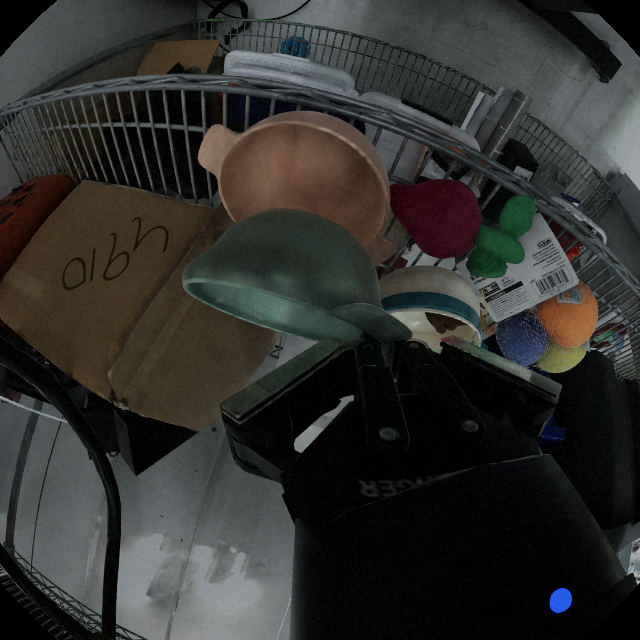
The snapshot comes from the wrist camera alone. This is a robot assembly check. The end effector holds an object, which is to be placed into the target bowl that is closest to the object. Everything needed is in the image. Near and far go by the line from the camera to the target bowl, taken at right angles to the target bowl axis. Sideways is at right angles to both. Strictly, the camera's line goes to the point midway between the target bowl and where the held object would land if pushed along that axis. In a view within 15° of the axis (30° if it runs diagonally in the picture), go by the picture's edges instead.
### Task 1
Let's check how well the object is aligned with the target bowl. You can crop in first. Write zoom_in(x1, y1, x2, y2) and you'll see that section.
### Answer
zoom_in(160, 30, 460, 330)
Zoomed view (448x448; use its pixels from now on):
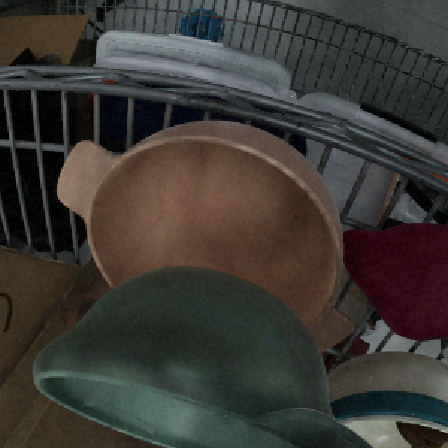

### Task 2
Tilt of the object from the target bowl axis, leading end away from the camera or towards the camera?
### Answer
towards

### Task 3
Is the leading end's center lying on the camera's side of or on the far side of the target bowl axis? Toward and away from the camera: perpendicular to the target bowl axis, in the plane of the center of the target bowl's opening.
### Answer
far side

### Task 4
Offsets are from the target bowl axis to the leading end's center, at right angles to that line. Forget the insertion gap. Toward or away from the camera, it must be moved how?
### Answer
Toward the camera

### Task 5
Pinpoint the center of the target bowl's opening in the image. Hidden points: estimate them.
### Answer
[205, 260]

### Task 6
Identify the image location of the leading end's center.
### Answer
[218, 318]

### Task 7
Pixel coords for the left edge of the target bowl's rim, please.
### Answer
[90, 214]

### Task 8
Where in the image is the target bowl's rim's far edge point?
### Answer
[176, 332]

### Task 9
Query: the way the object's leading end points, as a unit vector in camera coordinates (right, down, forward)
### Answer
[0.27, -0.95, 0.18]

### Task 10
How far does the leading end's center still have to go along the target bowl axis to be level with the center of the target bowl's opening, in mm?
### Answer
26 mm

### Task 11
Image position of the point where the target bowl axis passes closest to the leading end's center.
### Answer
[186, 298]

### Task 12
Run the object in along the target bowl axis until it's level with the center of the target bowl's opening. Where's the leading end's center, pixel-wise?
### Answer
[234, 279]
